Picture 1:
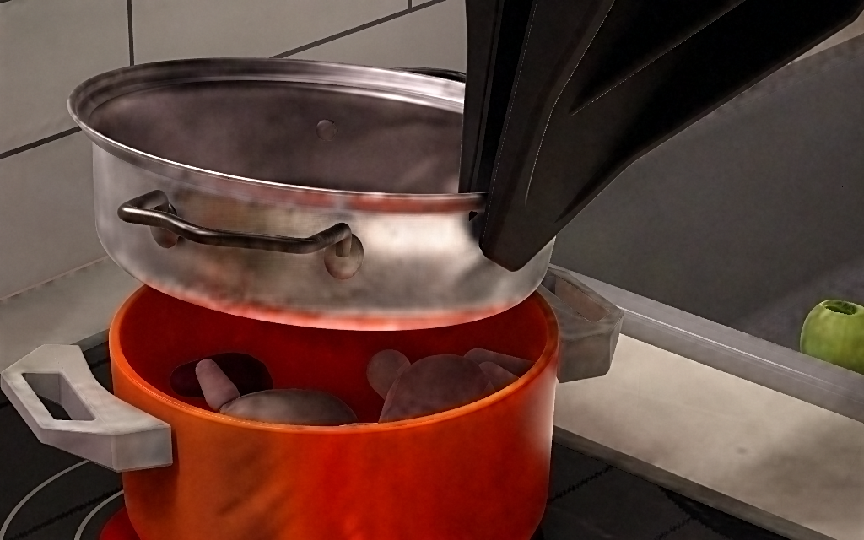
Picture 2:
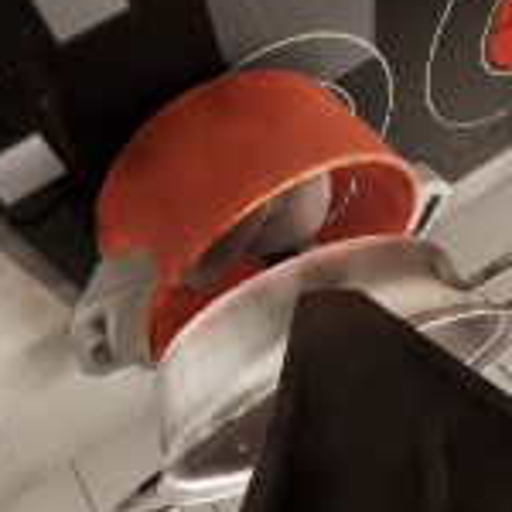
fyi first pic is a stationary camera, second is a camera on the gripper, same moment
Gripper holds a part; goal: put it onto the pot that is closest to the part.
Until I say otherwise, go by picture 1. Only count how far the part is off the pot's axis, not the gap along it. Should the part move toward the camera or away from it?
toward

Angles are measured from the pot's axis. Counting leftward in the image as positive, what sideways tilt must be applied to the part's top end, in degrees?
6°

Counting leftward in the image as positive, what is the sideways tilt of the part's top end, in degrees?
-6°

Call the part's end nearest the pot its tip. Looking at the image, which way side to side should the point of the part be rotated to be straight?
Right

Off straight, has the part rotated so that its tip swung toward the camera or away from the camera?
Toward the camera

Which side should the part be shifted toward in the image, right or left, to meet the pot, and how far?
Right, 2.8 mm

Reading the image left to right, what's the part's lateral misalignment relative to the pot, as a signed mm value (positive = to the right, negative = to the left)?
-2.8 mm

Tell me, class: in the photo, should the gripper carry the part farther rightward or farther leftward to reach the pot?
It should carry it farther rightward.
